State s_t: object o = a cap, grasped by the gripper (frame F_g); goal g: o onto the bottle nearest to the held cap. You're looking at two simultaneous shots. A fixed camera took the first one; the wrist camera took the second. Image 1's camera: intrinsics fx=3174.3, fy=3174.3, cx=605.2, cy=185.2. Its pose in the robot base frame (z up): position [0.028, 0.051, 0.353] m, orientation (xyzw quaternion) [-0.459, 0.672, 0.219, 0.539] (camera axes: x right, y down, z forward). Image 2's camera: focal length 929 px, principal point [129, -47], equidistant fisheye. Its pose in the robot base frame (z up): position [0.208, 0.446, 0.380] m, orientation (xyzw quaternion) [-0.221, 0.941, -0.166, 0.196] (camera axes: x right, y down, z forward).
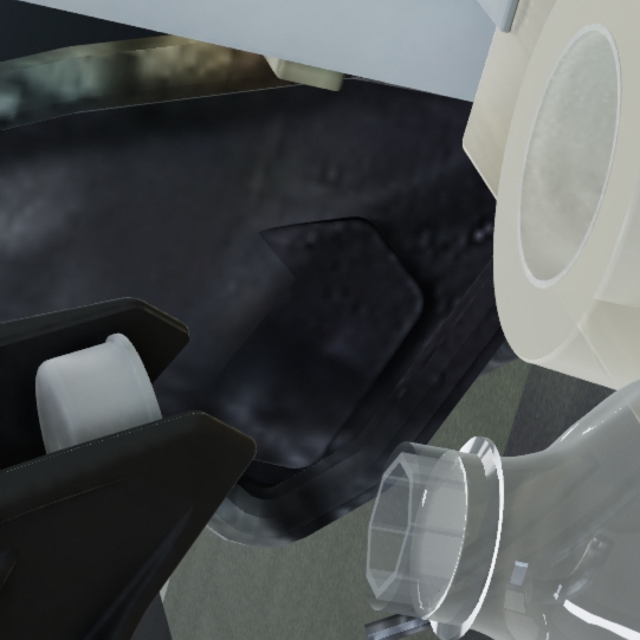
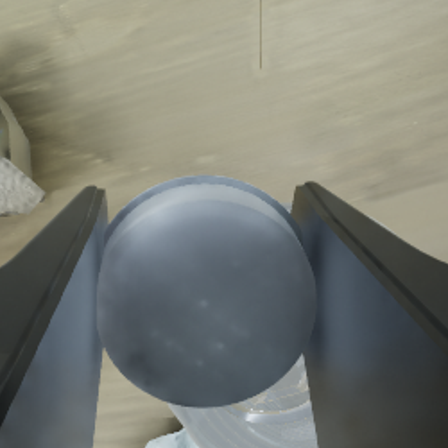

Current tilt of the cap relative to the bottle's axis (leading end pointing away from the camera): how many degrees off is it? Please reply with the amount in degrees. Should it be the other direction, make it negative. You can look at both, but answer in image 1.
1
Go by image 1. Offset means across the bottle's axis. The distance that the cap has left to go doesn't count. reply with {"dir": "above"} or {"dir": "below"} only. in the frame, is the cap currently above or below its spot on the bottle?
{"dir": "above"}
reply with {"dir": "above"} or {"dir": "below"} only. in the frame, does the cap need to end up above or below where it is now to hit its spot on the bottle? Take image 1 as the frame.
{"dir": "below"}
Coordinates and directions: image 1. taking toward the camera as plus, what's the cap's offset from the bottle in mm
+3 mm
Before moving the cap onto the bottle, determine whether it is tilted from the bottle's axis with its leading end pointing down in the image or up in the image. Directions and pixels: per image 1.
up
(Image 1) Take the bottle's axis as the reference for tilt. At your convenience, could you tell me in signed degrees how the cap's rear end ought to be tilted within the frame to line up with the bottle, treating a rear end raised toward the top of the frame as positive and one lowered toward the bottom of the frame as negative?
+25°
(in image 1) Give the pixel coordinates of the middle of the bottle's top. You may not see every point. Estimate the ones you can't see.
[389, 525]
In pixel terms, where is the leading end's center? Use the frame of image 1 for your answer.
[144, 429]
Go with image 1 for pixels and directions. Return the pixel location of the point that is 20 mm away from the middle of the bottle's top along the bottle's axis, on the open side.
[259, 502]
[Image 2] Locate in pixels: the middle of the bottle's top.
[264, 341]
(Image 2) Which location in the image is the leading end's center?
[202, 282]
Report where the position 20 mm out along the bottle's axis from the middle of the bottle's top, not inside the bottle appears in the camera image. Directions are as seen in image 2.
[242, 341]
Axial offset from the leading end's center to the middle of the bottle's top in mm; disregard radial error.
39 mm
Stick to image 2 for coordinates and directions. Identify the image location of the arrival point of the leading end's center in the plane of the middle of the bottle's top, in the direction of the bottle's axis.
[253, 297]
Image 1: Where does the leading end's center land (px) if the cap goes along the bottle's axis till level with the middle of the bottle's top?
[403, 476]
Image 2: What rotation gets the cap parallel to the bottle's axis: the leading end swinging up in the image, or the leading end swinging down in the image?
down
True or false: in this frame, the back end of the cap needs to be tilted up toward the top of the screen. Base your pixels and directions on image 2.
True
